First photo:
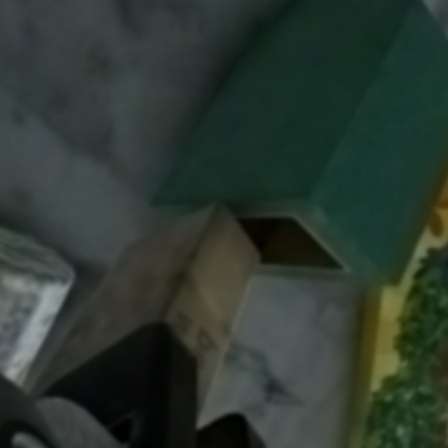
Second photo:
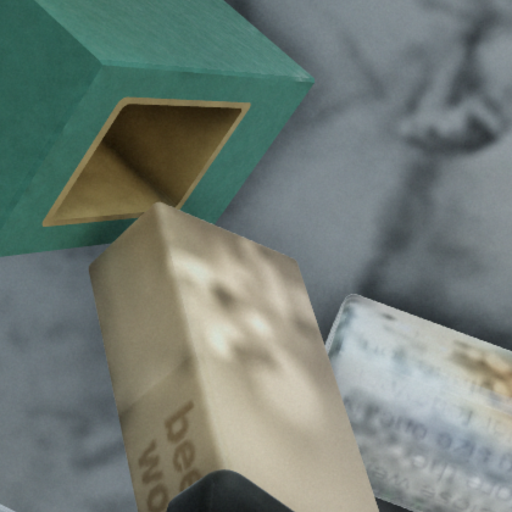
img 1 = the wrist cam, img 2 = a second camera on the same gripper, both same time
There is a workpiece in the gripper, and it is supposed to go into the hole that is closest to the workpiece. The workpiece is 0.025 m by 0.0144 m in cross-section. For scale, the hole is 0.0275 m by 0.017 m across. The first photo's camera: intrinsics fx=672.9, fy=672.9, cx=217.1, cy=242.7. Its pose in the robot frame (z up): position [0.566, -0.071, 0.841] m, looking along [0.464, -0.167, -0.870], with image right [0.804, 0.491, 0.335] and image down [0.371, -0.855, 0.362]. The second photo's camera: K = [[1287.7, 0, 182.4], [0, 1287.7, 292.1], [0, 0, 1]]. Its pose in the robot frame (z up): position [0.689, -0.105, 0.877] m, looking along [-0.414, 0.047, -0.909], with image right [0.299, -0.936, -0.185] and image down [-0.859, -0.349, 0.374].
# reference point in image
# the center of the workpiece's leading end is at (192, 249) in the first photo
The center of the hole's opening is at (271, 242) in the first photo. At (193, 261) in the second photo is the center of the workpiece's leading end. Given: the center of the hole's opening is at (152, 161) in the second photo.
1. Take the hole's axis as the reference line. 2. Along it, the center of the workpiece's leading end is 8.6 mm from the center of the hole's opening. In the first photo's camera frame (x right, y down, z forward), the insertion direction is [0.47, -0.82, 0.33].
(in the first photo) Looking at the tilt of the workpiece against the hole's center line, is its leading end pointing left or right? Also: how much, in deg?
4° left
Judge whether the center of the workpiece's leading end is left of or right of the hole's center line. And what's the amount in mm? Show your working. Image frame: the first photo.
Leading end at (192, 249), hole at (271, 242)
Gap along the axis ≈ 8.6 mm
Pushed straight in, it lands at (213, 214)
Its miss has a component of 64.3 px left
Scale that way ≈ 4.96 px/mm
Offset = 64.3 / 4.96 = 13.0 mm
=> 13.0 mm left
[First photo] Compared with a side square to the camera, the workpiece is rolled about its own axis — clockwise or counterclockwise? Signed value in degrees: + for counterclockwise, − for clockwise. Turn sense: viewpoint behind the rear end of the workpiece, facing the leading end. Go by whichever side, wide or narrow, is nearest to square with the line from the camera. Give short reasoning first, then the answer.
Across its leading end, its midline runs from (171, 221) to (212, 275)
Square to the camera, that would run from (160, 232) to (224, 265)
So it's rolled about 32° clockwise
=> -32
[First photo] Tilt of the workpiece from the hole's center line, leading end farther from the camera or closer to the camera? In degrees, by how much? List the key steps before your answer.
If it were straight, the workpiece would be seen about 72° from end-on
It's seen about 40° from end-on
Its rear end leans 72 - 40 = 32° closer to the camera, so its leading end points farther from the camera
=> 32° farther
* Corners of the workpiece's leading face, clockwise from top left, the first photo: (125, 242), (222, 197), (263, 255), (166, 293)
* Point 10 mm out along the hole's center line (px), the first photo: (248, 284)
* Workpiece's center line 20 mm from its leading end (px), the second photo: (228, 388)
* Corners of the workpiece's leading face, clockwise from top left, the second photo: (84, 265), (156, 196), (298, 257), (226, 317)
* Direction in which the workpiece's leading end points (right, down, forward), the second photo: [-0.20, -0.78, 0.59]
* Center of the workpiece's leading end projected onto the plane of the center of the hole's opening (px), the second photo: (150, 218)
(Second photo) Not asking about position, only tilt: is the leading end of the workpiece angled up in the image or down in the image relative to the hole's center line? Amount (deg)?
24° up
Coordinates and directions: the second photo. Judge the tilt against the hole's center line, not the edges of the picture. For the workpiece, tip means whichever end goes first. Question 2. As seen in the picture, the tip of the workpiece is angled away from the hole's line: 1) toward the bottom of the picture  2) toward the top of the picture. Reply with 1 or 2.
2
